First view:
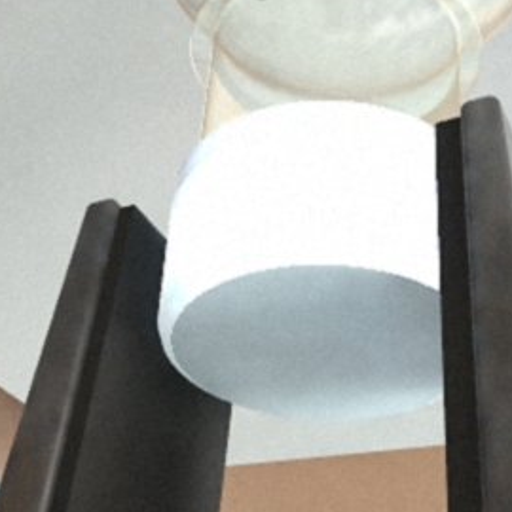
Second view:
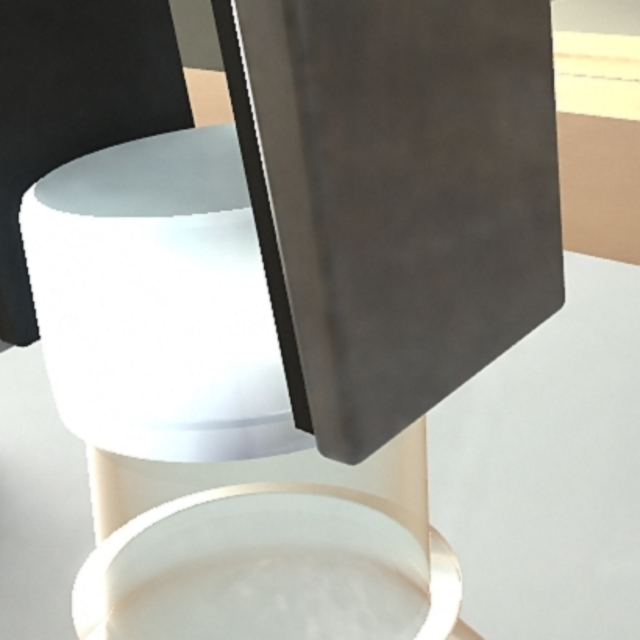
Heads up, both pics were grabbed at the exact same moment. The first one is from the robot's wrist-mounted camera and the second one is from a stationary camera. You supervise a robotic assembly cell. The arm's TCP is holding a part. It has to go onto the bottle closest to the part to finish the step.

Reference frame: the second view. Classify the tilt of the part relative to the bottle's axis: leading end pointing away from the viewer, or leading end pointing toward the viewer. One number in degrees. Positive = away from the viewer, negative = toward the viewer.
0
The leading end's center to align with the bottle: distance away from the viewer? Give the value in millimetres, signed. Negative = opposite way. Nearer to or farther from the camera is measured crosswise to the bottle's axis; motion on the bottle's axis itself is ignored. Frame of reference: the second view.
-0.2
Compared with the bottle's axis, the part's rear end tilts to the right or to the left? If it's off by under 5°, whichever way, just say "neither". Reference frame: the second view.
neither
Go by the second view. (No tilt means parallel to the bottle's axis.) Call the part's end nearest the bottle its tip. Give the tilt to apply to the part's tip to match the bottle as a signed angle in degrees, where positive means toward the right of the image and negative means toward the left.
-4°
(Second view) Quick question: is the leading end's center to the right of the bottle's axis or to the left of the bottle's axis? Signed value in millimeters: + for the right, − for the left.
0.0
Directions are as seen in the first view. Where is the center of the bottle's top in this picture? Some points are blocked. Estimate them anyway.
[328, 179]
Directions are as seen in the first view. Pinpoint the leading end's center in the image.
[328, 202]
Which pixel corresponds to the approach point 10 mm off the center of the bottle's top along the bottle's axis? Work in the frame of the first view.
[324, 248]
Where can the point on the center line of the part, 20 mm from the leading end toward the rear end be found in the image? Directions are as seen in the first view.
[325, 347]
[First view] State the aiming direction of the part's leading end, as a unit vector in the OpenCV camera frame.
[0.03, -0.76, 0.65]
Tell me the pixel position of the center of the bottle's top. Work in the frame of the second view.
[254, 402]
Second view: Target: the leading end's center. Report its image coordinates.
[251, 368]
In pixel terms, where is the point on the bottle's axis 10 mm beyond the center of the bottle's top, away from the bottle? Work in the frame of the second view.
[247, 305]
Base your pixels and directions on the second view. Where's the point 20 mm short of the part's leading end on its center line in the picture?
[223, 166]
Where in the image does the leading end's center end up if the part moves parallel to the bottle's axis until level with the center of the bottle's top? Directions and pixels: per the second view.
[253, 401]
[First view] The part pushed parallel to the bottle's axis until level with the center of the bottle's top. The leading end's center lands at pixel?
[329, 179]
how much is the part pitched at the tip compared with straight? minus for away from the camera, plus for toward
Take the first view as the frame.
-3°
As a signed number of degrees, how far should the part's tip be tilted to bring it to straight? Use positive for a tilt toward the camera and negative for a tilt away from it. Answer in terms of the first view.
+3°
